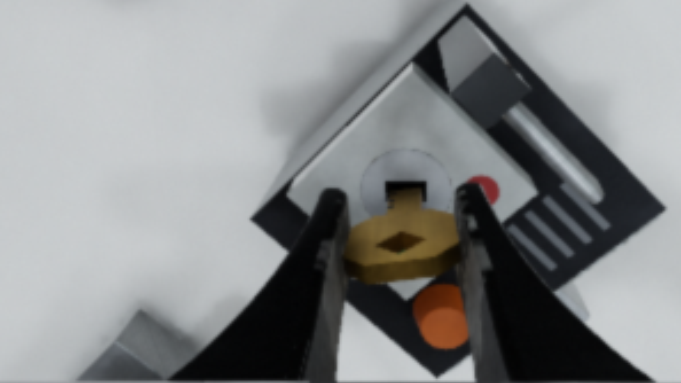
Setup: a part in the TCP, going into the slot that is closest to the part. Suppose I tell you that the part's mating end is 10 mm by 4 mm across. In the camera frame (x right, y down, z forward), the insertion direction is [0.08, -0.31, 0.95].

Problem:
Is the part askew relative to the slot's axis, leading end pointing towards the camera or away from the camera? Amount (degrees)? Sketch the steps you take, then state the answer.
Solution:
If it were straight, the part would be seen about 25° from end-on
It's seen about 19° from end-on
Its back end leans 25 - 19 = 6° towards the camera, so its leading end points away from the camera
Answer: Away, 6 degrees
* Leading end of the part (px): [406, 192]
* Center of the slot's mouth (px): [405, 191]
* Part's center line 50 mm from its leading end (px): [401, 263]
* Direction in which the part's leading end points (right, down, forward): [0.09, -0.21, 0.97]
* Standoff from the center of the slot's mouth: 0.4 mm
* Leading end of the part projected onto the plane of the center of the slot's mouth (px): [406, 191]
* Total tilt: 6 degrees
